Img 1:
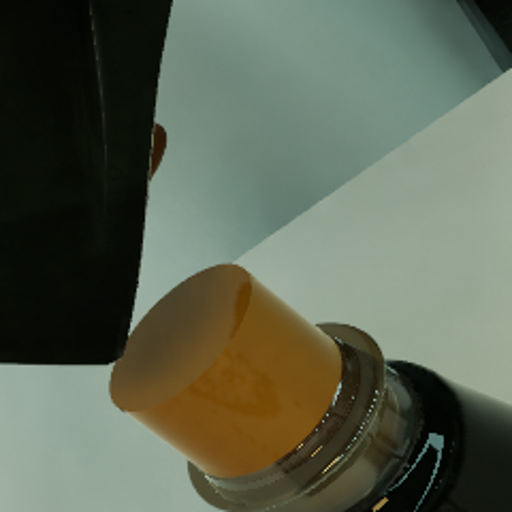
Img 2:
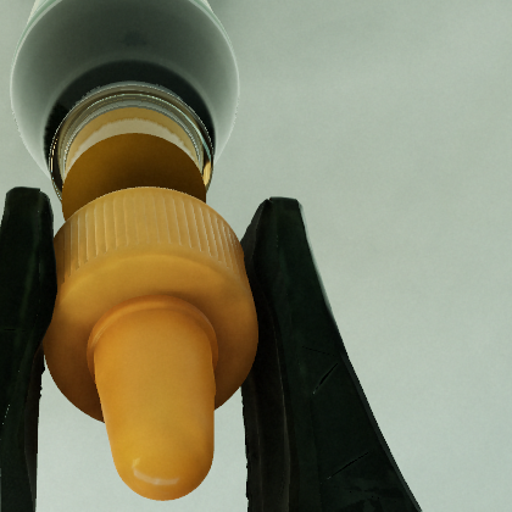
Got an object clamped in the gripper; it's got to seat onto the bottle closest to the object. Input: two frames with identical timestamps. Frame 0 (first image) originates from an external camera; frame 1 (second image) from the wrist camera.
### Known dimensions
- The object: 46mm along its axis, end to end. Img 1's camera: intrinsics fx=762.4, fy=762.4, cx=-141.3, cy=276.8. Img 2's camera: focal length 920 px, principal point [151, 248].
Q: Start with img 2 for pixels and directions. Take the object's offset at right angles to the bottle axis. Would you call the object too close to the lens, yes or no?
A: No
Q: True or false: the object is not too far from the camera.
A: False
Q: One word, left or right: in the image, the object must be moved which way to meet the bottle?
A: left
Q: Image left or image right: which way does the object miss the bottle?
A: Image right
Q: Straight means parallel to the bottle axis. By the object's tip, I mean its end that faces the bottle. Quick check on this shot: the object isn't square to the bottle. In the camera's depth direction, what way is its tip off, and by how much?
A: Toward the camera, 2°
